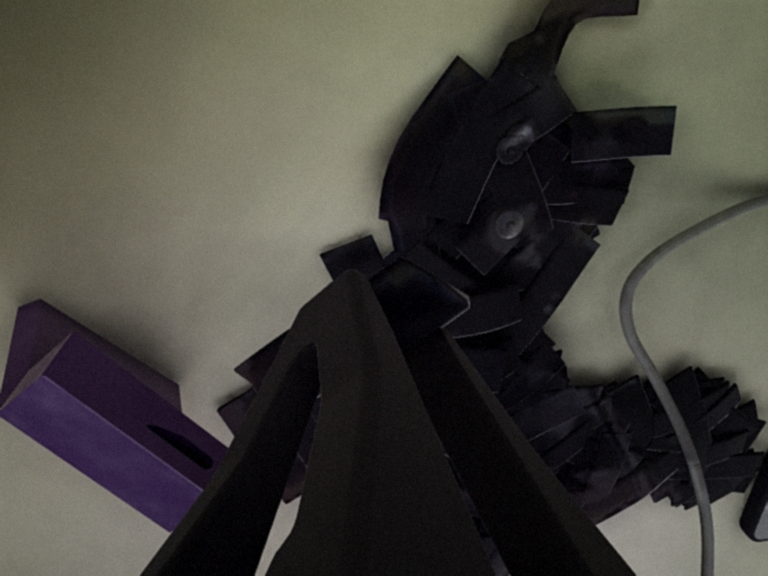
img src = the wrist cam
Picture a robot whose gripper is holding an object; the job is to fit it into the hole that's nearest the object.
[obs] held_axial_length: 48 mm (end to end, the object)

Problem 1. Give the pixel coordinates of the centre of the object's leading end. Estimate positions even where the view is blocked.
x=264, y=391
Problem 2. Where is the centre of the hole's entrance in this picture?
x=181, y=443
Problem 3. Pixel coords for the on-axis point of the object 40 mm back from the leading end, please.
x=410, y=304
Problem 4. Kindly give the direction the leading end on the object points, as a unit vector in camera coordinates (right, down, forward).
[-0.70, 0.44, 0.56]
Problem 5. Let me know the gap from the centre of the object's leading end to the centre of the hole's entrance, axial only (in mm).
31 mm
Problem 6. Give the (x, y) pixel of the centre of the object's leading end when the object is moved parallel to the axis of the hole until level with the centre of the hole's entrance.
x=173, y=450
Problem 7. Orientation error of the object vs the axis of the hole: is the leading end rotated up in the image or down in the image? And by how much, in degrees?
Up, 2 degrees
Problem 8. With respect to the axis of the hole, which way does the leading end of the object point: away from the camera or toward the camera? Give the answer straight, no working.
Away
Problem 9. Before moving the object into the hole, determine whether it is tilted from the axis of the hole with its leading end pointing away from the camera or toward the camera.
Away
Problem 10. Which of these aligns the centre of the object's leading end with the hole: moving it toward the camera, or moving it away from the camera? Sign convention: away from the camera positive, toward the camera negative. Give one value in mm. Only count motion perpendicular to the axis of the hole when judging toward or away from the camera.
3
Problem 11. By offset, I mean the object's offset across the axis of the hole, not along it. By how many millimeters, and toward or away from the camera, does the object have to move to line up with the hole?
3 mm away from the camera.
